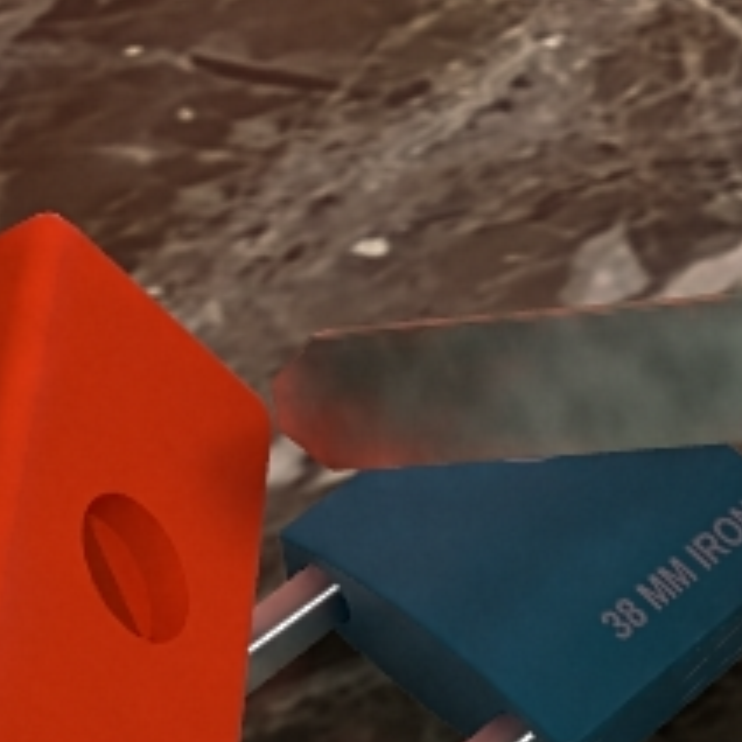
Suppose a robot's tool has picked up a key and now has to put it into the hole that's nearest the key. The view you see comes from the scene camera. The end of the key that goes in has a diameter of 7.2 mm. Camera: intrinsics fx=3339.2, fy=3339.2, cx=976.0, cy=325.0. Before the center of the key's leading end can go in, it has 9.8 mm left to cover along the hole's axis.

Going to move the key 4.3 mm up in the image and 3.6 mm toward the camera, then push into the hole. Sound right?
Not yet. That move goes the wrong way. Tilt the key's tail end 18.2° up in the image and 4.5° away from the camera, pivoting on its leading end. Shift the key 4.3 mm down in the image and 3.6 mm toward the camera. Then slide it straight in.

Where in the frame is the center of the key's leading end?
(283, 404)

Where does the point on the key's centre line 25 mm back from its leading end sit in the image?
(725, 366)

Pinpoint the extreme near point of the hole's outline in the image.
(95, 588)

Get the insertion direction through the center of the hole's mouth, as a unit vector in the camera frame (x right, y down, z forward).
[-0.87, 0.40, 0.30]

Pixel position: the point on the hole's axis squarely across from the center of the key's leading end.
(289, 494)

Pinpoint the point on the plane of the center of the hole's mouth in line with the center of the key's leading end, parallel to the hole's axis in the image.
(133, 477)

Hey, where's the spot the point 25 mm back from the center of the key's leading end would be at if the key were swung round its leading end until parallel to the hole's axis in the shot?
(691, 206)

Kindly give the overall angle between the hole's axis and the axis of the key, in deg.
18.7°
